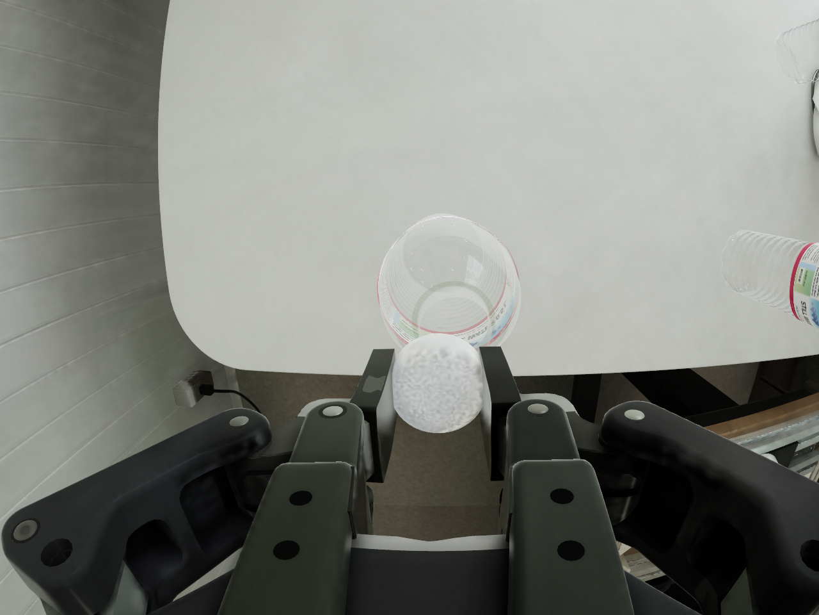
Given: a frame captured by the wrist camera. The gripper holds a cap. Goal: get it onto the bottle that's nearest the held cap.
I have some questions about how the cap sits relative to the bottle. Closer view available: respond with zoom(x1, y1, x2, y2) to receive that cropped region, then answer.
zoom(310, 250, 540, 480)
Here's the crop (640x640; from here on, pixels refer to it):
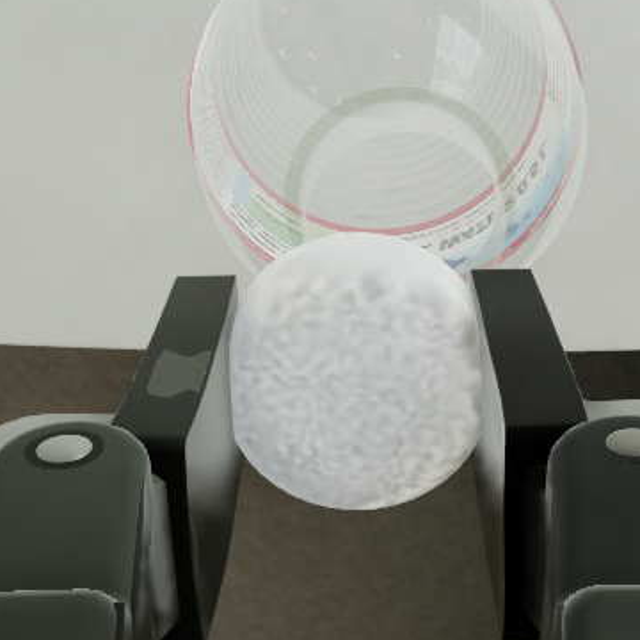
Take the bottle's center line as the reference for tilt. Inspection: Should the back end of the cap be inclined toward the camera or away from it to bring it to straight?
The back end should be inclined 1.6° away from the camera.
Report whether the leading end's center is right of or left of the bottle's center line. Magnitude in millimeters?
left, 6.1 mm
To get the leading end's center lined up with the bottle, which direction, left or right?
right
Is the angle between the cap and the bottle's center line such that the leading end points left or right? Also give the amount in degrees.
right, 1.0 deg
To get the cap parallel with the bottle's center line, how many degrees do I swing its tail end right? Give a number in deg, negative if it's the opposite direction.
1.0
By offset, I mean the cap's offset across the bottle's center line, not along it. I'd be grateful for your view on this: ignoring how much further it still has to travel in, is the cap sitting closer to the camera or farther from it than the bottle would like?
farther
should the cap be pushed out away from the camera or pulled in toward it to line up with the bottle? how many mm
pulled in toward the camera, 12.6 mm
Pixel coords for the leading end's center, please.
(358, 353)
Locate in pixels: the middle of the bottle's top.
(404, 230)
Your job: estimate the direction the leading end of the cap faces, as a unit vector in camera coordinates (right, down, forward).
[0.08, -0.24, 0.97]
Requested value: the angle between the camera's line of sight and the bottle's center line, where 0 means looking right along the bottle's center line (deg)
19.4 deg
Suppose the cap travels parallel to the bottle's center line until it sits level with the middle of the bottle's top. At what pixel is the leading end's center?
(357, 340)
